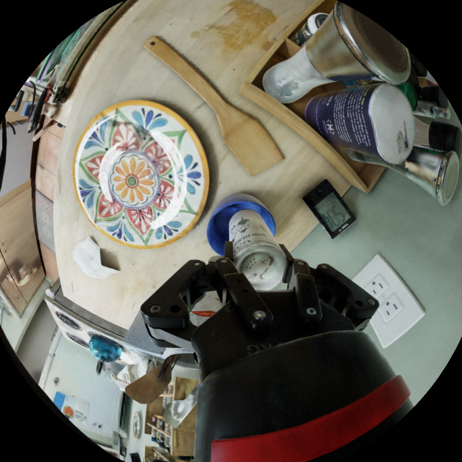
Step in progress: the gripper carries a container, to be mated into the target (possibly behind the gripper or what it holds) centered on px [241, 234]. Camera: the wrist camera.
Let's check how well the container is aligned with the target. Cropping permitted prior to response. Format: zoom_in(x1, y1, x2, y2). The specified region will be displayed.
zoom_in(140, 110, 340, 310)
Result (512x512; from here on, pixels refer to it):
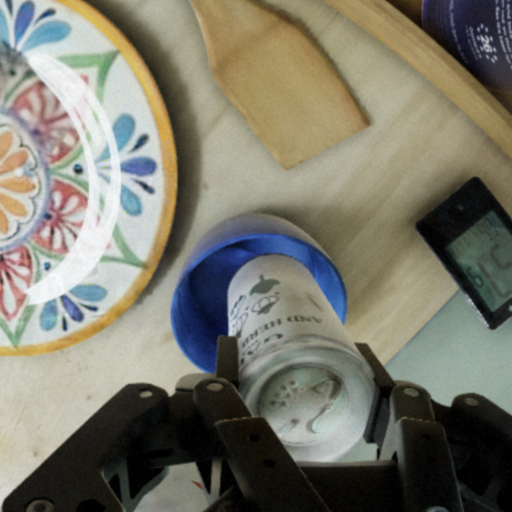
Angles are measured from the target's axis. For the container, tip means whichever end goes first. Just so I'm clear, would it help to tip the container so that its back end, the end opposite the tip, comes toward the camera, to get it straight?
No
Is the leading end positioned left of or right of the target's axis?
right
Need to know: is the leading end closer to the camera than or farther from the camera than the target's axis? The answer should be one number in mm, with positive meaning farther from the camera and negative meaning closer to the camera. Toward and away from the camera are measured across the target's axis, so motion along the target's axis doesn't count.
-21.8
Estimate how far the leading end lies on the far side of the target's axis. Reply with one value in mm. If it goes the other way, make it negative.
-21.8
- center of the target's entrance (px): [260, 317]
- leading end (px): [273, 297]
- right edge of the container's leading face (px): [317, 287]
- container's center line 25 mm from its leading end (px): [277, 314]
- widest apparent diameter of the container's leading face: 91 px
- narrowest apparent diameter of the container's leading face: 86 px
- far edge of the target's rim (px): [275, 380]
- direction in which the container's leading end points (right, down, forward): [-0.01, -0.37, 0.93]
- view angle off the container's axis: 21°
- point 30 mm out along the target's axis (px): [266, 348]
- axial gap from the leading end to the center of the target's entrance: 15.9 mm
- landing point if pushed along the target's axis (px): [269, 283]
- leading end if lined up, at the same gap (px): [263, 333]
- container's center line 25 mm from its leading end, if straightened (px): [279, 323]
